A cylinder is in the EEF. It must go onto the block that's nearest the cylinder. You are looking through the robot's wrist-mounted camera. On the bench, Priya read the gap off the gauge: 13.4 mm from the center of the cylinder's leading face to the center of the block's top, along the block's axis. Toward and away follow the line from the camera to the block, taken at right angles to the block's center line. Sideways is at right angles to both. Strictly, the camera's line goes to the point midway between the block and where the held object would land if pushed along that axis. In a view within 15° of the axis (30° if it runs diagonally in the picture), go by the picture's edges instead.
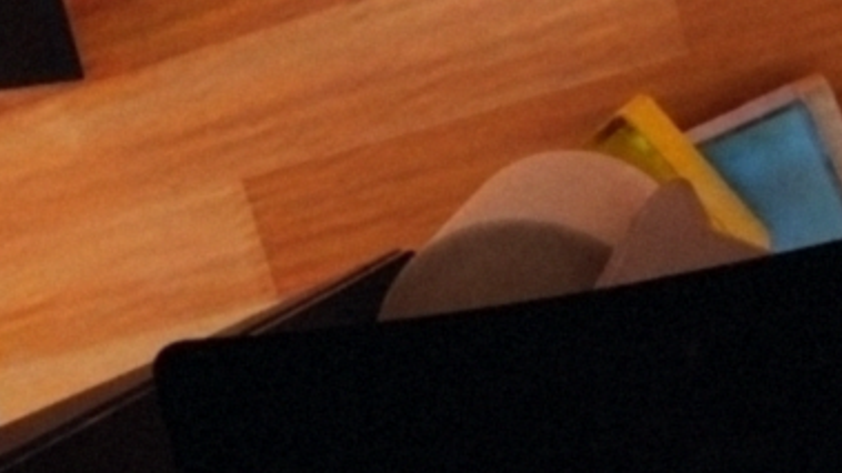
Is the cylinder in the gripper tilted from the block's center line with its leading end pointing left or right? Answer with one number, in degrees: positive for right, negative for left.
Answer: -3
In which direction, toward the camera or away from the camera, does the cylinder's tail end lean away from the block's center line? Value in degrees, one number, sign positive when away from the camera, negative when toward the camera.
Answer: 3
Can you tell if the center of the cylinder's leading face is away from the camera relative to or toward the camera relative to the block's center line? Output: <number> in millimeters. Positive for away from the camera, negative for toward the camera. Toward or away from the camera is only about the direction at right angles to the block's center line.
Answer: -1.9
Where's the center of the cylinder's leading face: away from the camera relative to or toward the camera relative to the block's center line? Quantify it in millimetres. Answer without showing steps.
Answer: Toward, 1.9 mm
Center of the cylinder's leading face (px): (574, 271)
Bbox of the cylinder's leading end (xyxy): [453, 148, 701, 386]
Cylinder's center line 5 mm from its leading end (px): (567, 285)
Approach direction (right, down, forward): [0.23, -0.18, 0.96]
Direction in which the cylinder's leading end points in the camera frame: [0.22, -0.24, 0.95]
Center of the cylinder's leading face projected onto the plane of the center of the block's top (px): (592, 245)
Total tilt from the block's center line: 4 degrees
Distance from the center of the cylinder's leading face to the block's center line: 4.0 mm
